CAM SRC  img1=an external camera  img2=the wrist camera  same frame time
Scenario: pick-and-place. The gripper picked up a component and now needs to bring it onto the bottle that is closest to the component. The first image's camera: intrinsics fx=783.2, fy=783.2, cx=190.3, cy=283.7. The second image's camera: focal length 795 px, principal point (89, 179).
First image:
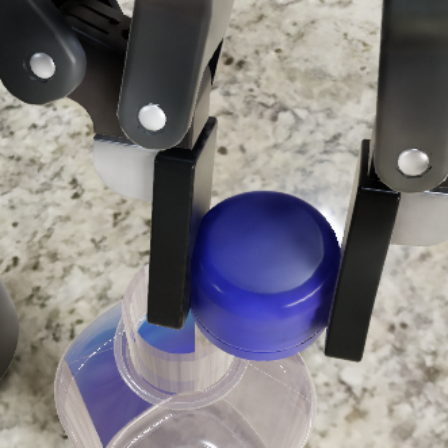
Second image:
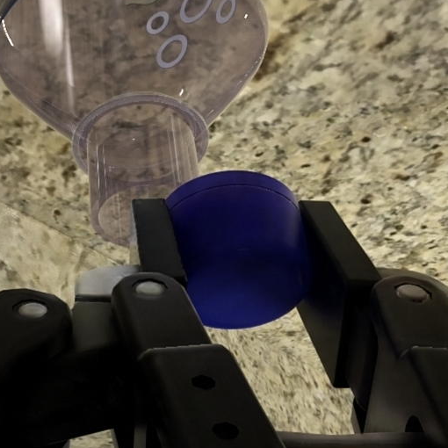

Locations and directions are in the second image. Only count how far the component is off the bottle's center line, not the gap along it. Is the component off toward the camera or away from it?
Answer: toward
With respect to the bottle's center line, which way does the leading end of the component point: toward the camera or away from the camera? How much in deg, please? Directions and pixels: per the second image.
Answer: Away, 4 deg
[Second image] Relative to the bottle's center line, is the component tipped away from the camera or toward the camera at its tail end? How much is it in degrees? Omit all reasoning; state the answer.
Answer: Toward, 4 deg
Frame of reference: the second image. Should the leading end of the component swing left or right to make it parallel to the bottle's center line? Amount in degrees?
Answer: Left, 2 deg
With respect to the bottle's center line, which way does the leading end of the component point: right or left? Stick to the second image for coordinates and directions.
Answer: Right
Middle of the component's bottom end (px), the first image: (260, 296)
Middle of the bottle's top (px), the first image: (180, 306)
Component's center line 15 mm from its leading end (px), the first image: (263, 257)
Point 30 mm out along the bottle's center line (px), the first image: (177, 236)
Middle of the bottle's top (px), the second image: (147, 215)
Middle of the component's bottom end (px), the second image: (227, 218)
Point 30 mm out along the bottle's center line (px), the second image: (160, 338)
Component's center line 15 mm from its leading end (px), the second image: (235, 275)
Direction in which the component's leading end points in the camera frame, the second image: [0.00, -0.72, 0.69]
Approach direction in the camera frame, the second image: [-0.04, -0.77, 0.64]
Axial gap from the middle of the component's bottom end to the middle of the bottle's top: 4.2 mm
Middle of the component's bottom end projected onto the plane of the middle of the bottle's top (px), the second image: (224, 202)
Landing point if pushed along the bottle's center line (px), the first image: (259, 305)
